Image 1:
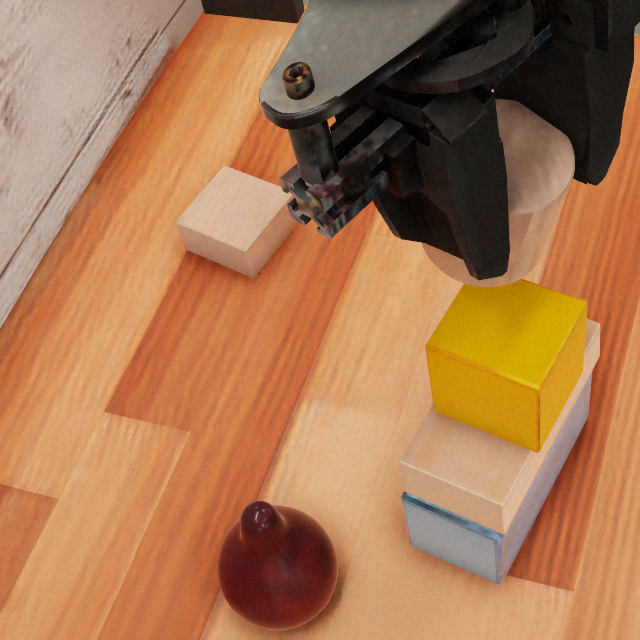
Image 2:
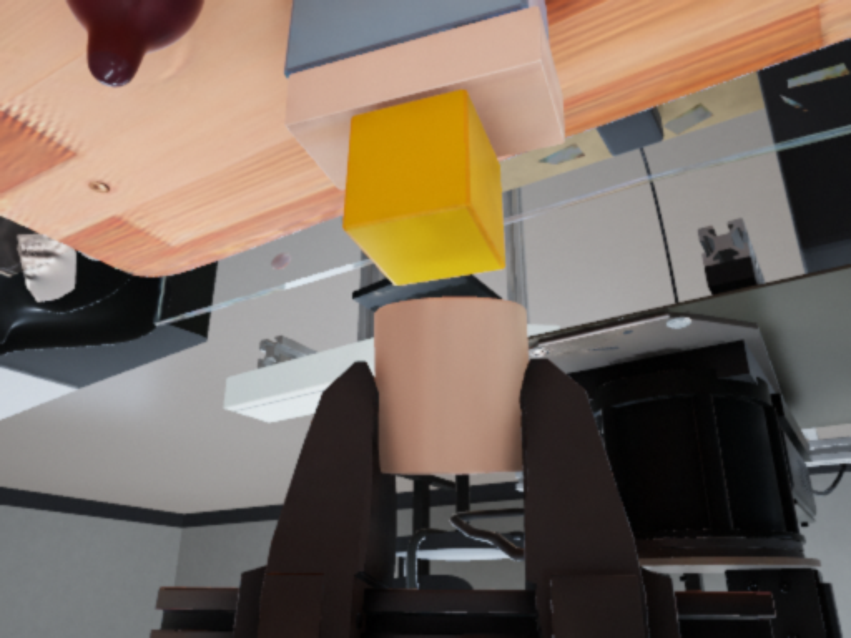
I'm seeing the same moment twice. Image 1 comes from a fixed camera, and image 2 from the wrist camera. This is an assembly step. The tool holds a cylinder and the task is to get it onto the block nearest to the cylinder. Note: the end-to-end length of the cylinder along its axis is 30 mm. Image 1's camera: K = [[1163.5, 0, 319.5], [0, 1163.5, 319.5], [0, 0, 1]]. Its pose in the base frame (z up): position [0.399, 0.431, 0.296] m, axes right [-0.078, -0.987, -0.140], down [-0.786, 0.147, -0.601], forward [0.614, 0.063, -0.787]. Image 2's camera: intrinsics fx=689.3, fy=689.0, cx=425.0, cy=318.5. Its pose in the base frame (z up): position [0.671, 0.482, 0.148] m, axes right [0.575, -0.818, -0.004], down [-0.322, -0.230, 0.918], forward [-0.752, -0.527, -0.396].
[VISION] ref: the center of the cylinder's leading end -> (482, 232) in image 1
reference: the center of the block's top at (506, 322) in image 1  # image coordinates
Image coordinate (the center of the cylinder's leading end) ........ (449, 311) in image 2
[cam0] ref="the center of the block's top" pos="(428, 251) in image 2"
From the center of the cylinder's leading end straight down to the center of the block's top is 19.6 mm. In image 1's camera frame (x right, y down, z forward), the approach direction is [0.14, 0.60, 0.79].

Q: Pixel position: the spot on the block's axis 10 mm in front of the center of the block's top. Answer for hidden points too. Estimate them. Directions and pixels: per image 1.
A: (505, 296)
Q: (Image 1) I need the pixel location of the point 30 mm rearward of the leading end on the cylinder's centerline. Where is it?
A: (504, 154)
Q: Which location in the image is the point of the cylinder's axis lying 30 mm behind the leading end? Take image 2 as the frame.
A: (453, 469)
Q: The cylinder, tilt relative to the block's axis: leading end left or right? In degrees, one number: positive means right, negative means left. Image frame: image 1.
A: -10.1
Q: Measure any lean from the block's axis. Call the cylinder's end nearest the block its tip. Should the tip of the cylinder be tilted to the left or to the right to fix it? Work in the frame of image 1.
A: The tip should be tilted to the right.
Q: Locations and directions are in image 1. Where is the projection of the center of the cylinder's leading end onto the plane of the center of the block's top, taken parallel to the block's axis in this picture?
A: (484, 286)
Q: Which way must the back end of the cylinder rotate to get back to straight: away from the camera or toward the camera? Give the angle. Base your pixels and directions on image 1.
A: Away from the camera, 9.0°
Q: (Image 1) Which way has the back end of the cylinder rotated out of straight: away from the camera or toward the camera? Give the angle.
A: Toward the camera, 9.0°
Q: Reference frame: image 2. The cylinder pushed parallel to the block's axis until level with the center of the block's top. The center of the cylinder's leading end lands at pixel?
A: (448, 223)
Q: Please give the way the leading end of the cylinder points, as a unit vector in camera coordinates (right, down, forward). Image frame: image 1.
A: [-0.03, 0.47, 0.88]
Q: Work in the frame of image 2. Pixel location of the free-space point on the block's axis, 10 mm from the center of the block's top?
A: (427, 292)
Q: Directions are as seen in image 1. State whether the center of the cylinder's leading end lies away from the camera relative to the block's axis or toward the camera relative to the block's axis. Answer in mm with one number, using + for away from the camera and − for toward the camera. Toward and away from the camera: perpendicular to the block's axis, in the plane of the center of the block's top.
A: 11.3
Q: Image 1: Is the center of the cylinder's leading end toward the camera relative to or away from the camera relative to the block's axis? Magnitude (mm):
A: away, 11.3 mm
